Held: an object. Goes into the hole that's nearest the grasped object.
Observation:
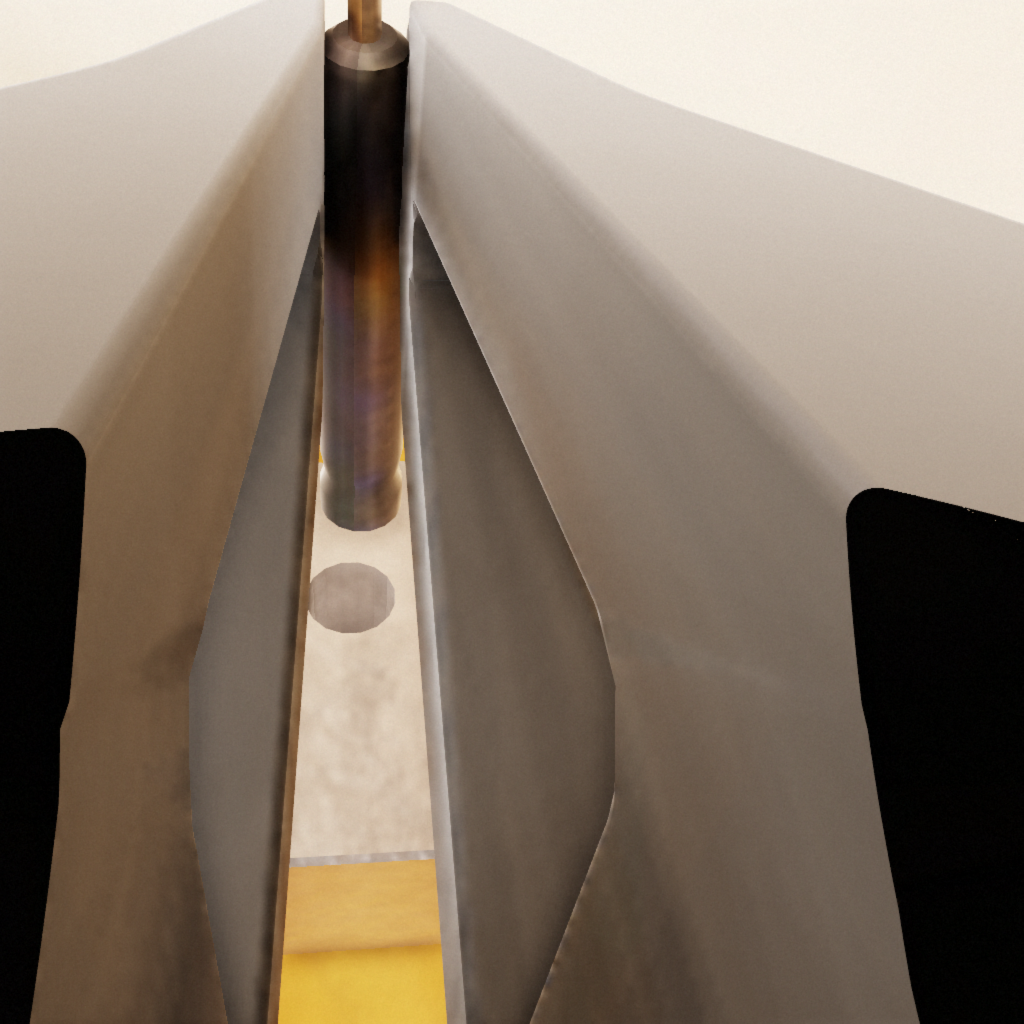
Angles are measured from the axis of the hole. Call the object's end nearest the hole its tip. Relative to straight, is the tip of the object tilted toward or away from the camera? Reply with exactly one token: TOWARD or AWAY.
AWAY
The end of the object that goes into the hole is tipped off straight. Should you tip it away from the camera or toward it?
toward
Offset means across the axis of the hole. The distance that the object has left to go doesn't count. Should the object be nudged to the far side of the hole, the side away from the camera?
No
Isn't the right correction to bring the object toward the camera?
Yes
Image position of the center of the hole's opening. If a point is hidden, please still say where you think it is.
(350, 597)
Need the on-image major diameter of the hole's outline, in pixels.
90 px
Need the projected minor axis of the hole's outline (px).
70 px
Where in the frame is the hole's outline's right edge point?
(395, 596)
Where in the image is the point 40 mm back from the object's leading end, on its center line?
(362, 127)
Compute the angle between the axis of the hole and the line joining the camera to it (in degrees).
37°
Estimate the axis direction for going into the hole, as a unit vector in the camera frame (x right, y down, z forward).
[-0.09, 0.66, 0.75]
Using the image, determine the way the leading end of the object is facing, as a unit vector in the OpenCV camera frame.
[-0.10, 0.62, 0.78]
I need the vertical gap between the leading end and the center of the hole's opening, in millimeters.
13 mm
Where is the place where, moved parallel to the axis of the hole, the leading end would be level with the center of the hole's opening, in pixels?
(361, 588)
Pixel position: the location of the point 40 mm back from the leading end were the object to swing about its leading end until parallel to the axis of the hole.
(360, 108)
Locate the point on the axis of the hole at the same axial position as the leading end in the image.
(349, 512)
